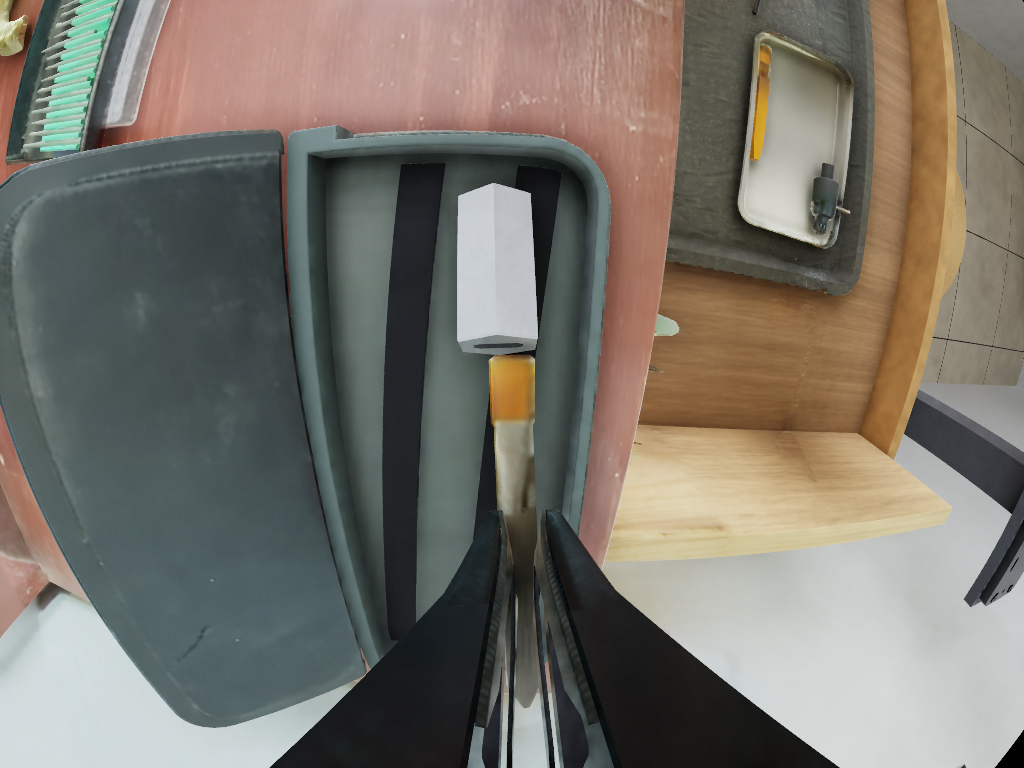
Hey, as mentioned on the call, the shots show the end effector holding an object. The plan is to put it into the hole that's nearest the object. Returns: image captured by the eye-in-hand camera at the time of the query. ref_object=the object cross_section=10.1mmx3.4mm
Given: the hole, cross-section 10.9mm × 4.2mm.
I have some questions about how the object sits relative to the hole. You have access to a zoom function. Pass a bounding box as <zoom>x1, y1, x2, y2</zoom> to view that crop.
<zoom>380, 270, 640, 530</zoom>
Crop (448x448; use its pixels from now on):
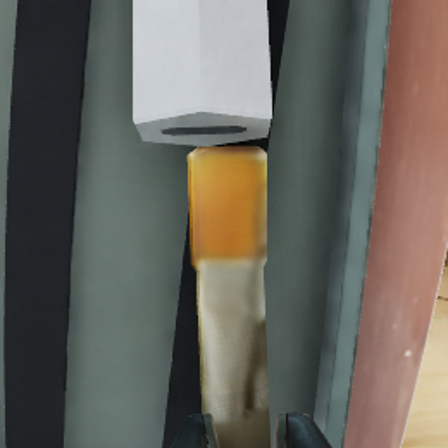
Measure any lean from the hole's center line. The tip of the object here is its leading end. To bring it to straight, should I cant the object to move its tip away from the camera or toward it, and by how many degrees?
Tip away from the camera, 6°
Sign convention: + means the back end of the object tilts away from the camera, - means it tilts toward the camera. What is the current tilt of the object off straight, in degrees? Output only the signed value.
+6
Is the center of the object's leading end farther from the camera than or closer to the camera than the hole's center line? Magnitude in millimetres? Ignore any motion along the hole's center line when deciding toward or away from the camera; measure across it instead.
farther, 1 mm
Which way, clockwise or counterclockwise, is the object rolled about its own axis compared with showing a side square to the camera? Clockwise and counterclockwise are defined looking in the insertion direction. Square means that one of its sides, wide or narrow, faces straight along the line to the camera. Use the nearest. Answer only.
clockwise
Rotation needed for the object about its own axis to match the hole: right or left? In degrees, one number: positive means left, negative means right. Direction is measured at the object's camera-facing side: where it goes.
+15
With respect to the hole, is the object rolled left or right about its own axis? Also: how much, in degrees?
right, 15°
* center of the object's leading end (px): [227, 147]
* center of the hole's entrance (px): [203, 130]
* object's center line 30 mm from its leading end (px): [235, 382]
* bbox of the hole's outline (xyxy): [160, 125, 246, 135]
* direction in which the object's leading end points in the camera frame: [-0.04, -1.00, 0.05]
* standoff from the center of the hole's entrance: 2 mm
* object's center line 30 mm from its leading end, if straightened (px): [234, 385]
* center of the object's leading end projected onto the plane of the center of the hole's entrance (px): [226, 131]
